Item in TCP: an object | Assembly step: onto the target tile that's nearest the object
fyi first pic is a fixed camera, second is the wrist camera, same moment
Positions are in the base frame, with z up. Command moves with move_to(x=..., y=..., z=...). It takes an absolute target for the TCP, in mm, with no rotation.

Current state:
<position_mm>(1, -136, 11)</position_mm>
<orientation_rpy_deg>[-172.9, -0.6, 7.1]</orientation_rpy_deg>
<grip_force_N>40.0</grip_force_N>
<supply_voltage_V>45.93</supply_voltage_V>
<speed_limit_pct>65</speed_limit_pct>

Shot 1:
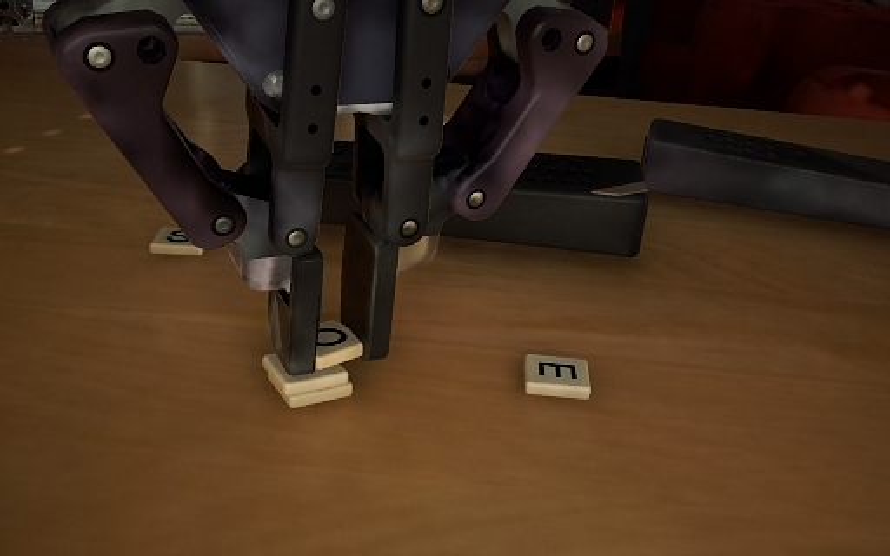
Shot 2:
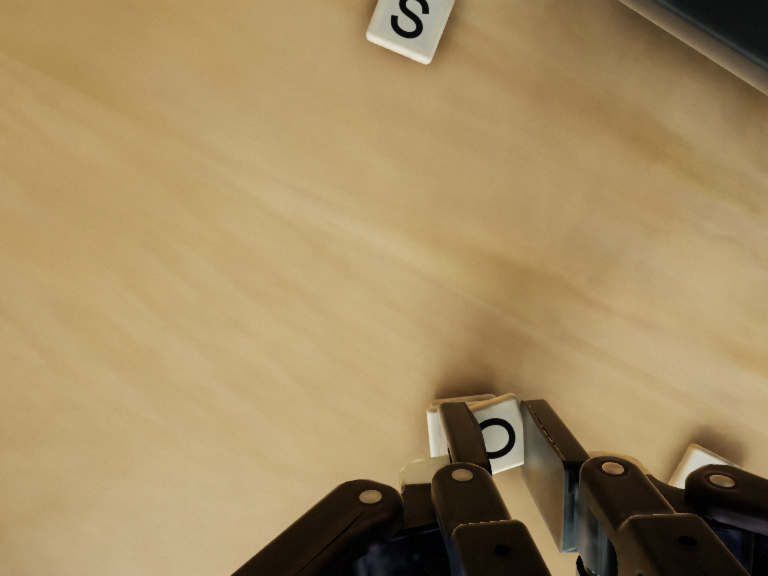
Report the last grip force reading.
40.0 N

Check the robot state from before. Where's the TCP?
(1, -136, 11)
